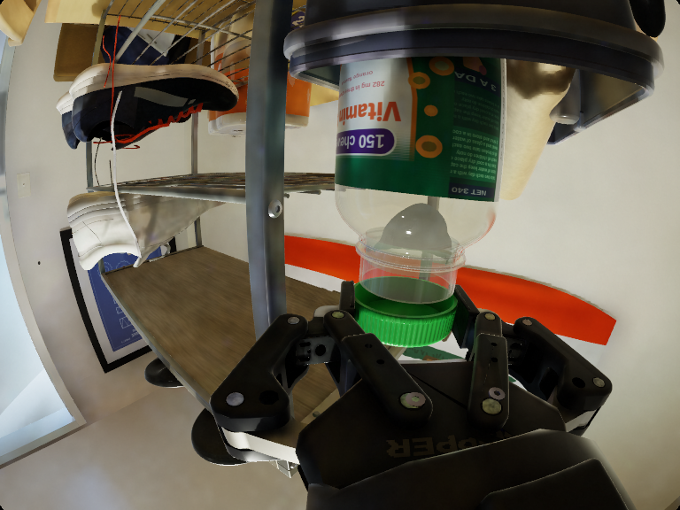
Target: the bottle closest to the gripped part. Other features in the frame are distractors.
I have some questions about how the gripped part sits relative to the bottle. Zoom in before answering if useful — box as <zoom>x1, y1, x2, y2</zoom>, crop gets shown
<zoom>310, 230, 470, 390</zoom>
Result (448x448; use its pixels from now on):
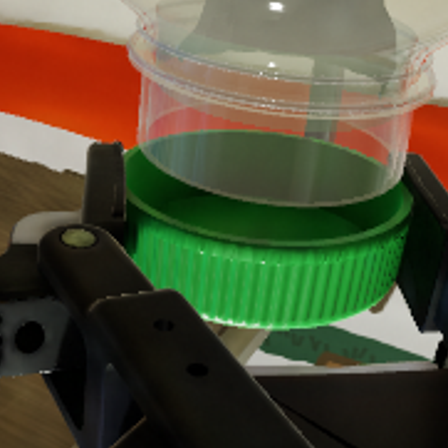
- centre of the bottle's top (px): (270, 147)
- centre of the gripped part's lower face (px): (263, 178)
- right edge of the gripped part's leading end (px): (413, 193)
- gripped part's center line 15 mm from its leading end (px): (255, 247)
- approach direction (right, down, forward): [0.04, -0.95, -0.30]
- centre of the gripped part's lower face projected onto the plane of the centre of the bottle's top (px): (268, 139)
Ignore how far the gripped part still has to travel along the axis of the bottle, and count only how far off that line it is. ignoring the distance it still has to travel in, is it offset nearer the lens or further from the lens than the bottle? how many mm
further from the lens, 4 mm
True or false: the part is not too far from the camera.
False
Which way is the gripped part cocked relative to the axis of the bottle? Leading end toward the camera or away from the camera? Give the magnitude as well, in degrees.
away, 3°
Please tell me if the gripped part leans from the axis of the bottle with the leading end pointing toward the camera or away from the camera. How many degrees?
away, 3°
